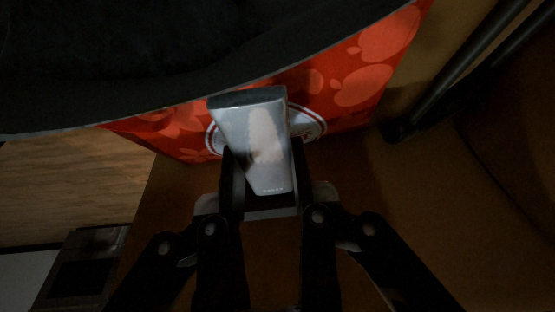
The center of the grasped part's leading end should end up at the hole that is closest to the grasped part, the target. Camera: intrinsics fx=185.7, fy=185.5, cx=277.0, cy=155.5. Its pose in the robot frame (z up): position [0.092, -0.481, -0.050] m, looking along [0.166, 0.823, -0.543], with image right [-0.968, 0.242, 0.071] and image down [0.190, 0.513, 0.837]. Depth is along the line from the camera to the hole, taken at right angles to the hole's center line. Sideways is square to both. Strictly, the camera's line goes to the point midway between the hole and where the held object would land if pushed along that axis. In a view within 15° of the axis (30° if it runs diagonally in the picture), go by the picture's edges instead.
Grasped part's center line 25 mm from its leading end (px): (269, 174)
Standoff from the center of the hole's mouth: 10.2 mm
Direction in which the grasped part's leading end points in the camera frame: [0.10, 0.53, 0.84]
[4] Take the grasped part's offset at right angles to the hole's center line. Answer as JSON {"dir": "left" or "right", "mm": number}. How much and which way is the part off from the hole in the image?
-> {"dir": "right", "mm": 5.4}
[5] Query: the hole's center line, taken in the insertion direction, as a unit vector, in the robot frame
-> [0.13, 0.99, 0.00]
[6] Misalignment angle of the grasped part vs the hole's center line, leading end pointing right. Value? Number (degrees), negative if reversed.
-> -1
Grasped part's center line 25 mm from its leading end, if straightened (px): (269, 174)
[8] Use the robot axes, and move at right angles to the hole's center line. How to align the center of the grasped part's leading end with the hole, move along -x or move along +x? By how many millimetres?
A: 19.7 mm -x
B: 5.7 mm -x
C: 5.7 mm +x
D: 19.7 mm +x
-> C
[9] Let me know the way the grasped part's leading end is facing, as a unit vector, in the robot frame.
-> [0.14, 0.99, -0.01]
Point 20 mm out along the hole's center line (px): (264, 183)
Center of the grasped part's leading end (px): (274, 188)
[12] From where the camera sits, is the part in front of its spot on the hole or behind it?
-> in front
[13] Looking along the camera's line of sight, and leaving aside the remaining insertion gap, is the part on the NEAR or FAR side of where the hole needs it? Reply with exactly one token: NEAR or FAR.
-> NEAR
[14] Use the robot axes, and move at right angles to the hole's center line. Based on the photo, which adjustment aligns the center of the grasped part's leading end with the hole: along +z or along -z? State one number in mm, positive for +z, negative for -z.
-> -0.6
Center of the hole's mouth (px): (268, 193)
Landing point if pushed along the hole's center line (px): (275, 193)
